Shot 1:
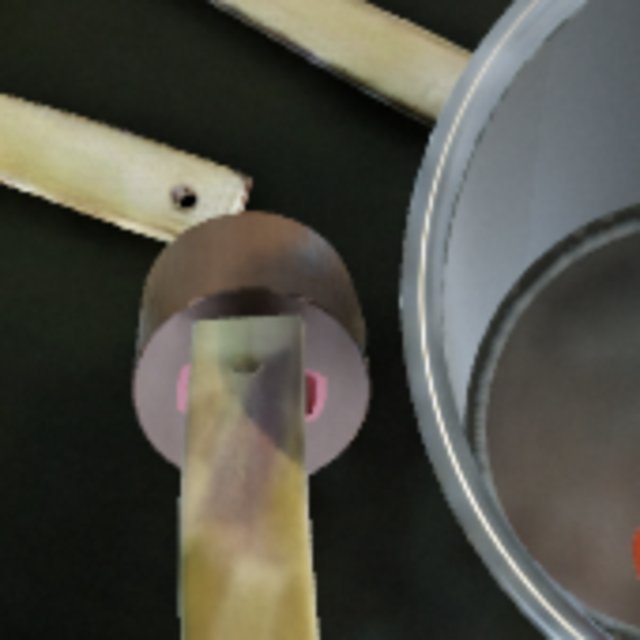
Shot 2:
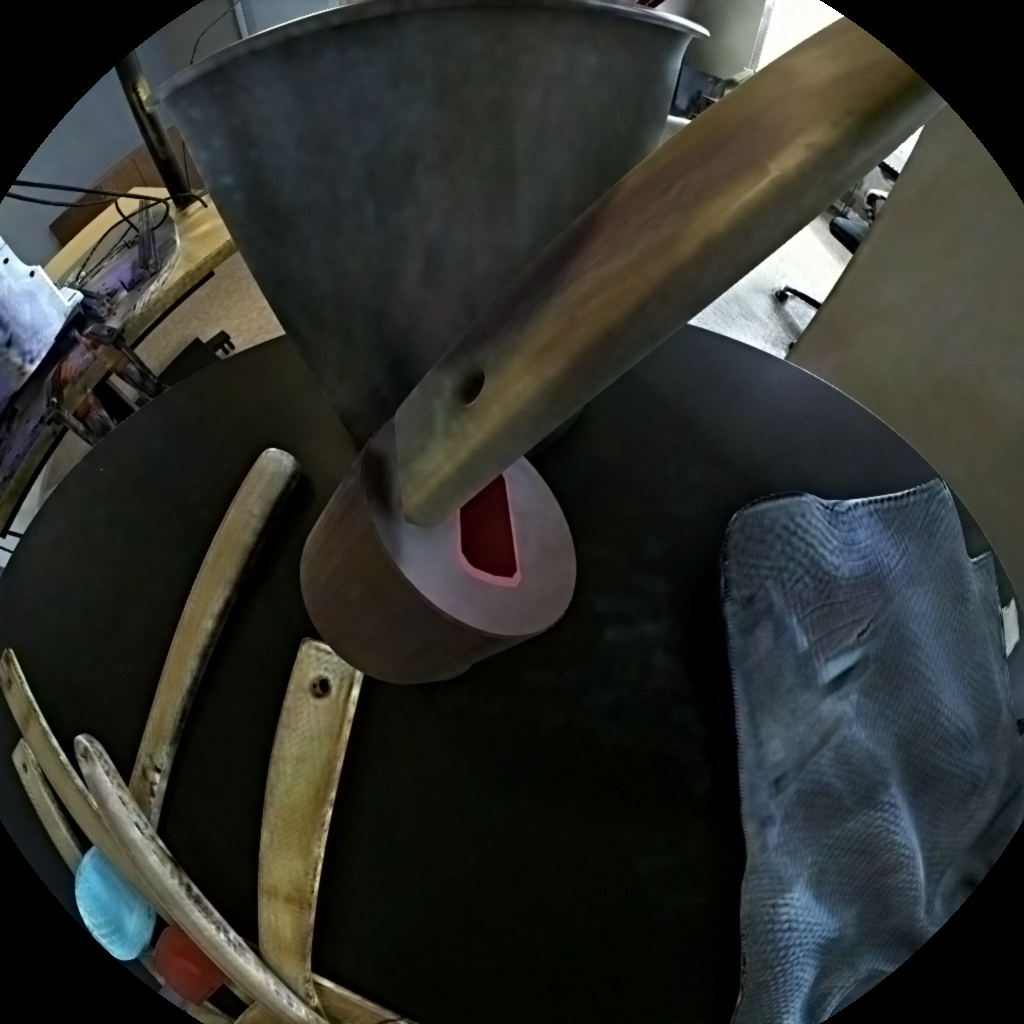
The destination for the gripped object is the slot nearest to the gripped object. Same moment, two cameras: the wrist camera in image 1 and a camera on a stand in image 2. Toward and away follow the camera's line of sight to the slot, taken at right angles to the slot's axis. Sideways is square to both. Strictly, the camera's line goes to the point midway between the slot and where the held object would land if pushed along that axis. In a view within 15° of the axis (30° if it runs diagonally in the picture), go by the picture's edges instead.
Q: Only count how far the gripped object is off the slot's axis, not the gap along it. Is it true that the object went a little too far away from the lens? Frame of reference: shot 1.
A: No

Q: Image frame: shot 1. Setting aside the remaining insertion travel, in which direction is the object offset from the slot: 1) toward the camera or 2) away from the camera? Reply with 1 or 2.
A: 1

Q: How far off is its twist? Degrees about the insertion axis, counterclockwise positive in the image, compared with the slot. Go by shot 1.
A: +10

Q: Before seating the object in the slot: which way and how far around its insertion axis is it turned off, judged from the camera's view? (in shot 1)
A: counterclockwise 10°
